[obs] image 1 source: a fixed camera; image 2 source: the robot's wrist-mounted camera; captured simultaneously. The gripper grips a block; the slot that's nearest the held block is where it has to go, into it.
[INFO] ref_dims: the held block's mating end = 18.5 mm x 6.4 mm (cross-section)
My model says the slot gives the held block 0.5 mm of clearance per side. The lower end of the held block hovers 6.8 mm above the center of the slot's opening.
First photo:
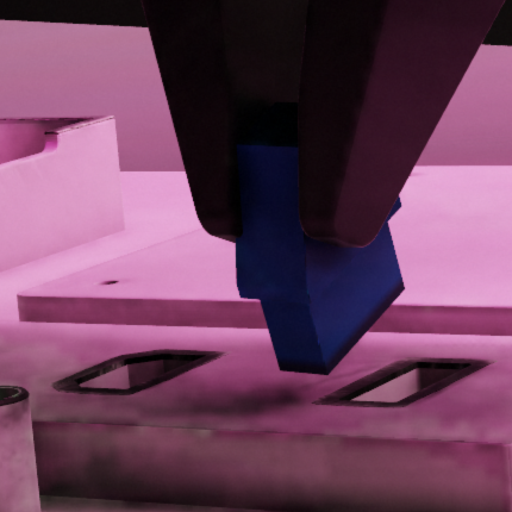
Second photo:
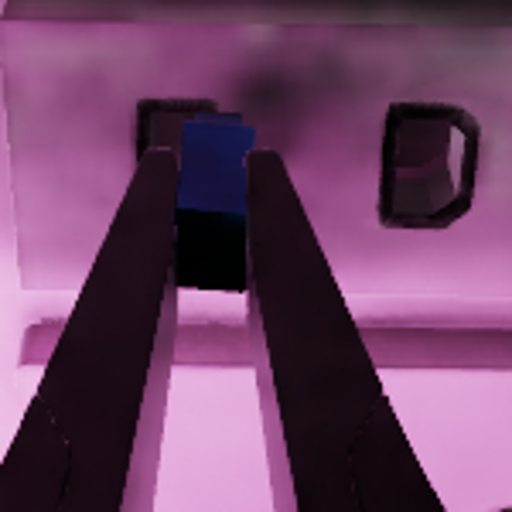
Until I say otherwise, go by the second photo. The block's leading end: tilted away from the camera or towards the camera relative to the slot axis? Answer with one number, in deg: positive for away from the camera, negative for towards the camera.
20

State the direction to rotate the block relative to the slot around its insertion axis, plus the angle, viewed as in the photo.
counterclockwise, 4°

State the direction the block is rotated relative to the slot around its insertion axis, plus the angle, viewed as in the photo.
clockwise, 4°

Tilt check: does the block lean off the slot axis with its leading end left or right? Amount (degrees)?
1° right

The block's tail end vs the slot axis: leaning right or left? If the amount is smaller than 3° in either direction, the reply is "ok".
ok

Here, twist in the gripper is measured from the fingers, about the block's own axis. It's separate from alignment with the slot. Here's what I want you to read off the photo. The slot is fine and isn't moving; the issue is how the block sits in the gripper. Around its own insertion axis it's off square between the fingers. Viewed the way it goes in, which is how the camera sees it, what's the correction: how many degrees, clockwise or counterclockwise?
5 degrees counterclockwise

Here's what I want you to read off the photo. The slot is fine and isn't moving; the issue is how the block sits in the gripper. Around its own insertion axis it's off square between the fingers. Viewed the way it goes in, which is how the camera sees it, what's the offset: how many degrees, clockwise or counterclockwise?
5 degrees clockwise

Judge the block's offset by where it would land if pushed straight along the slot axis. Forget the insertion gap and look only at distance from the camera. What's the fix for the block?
Move it away from the camera.

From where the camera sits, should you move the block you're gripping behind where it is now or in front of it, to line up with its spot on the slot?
Behind
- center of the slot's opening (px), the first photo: (406, 381)
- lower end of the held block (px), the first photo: (343, 329)
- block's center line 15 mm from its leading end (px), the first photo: (312, 215)
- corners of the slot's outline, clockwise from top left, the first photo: (336, 400), (416, 361), (474, 363), (396, 402)
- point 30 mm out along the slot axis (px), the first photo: (386, 121)
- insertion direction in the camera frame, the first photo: [0.09, 0.98, 0.19]
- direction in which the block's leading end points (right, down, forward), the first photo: [0.25, 0.85, 0.47]
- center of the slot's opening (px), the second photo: (176, 165)
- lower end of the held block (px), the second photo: (214, 175)
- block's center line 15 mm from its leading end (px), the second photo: (212, 214)
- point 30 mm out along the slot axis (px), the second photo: (168, 320)
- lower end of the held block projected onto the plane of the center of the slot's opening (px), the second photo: (214, 145)
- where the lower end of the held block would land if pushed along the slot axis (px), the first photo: (348, 387)

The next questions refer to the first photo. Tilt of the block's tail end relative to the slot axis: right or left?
left

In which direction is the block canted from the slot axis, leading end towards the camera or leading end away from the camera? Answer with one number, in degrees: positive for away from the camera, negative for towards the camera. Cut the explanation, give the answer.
18
